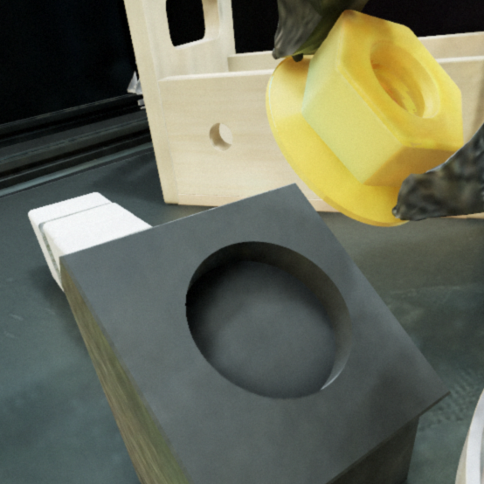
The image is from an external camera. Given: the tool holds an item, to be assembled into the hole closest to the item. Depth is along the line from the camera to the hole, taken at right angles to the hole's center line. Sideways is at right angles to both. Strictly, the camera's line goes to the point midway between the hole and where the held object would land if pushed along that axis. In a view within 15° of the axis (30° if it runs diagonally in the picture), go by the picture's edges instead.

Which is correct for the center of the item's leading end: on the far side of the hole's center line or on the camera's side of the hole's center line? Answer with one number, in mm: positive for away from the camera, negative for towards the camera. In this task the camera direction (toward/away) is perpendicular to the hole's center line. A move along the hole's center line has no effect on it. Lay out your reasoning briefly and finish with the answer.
Leading end at [353, 139], hole at [273, 314]
Gap along the axis ≈ 28.4 mm
Pushed straight in, it lands at [290, 240]
Its miss has a component of 71.1 px away from the camera
Scale that way ≈ 3.58 px/mm
Offset = 71.1 / 3.58 = 19.9 mm
Final answer: 19.9
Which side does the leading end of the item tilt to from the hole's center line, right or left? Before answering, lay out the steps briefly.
Leading end at [353, 139]
10 mm back along its center line: [394, 93]
If it were straight, that would be at [385, 86]
The difference has a component of 11.0 px right
At about 6.5 px/mm, that's 11.0 / 6.5 = 1.7 mm
Its rear end leans asin(1.7 / 10) = 10° that way, so its leading end points left
Final answer: left
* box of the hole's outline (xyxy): [185, 241, 351, 398]
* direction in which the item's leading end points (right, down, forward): [-0.44, 0.31, 0.84]
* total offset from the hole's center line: 20.7 mm
